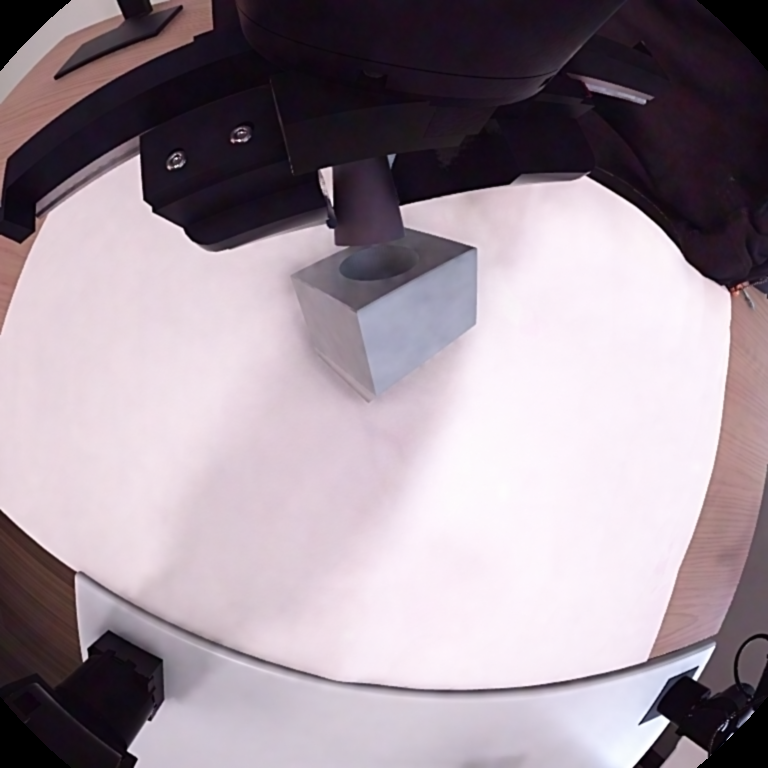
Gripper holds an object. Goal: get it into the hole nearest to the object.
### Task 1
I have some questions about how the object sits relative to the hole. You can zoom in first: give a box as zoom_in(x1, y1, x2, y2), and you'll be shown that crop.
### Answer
zoom_in(280, 100, 470, 290)
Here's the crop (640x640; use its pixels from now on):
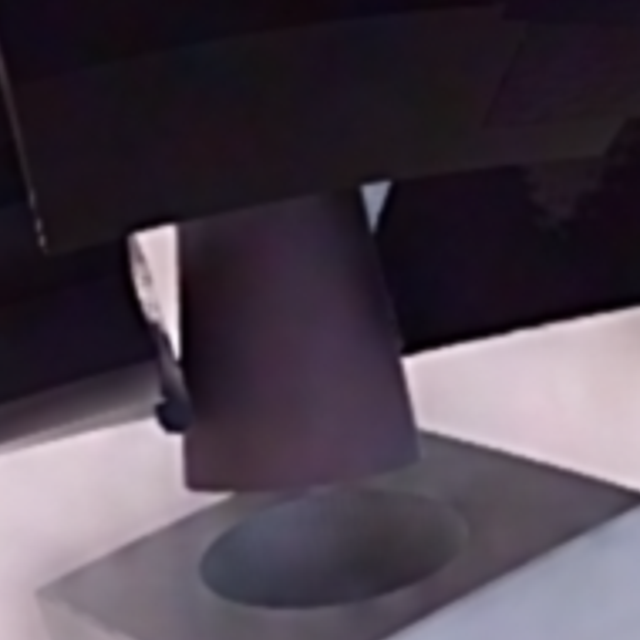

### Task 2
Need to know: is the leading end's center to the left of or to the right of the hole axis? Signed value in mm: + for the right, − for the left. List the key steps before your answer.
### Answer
Leading end at [303, 467], hole at [332, 543]
Gap along the axis ≈ 10.2 mm
Pushed straight in, it lands at [316, 540]
Its miss has a component of 15.1 px to the left
Scale that way ≈ 8.0 px/mm
Offset = 15.1 / 8.0 = 1.9 mm
=> -1.9

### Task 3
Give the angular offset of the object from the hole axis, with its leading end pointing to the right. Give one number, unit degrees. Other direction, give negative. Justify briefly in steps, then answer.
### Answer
Leading end at [303, 467]
30 mm back along its center line: [272, 228]
If it were straight, that would be at [259, 232]
The difference has a component of 13.1 px to the right
At about 8.84 px/mm, that's 13.1 / 8.84 = 1.5 mm
Its rear end leans asin(1.5 / 30) = 3° that way, so its leading end points to the left
=> -3

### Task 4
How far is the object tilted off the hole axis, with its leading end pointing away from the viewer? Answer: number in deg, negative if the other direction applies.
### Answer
-12

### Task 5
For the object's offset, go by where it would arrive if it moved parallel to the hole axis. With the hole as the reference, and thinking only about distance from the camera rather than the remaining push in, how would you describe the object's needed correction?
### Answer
Closer to the camera

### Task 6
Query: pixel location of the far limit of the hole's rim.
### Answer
[322, 494]

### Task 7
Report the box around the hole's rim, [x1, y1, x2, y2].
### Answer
[199, 489, 467, 608]

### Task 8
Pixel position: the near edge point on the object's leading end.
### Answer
[307, 487]

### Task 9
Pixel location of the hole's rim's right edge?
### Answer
[465, 522]

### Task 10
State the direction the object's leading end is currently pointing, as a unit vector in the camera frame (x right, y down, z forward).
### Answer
[0.11, 0.83, 0.55]

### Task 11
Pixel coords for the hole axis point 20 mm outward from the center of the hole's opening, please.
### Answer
[306, 394]

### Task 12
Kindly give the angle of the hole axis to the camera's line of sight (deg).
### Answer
65
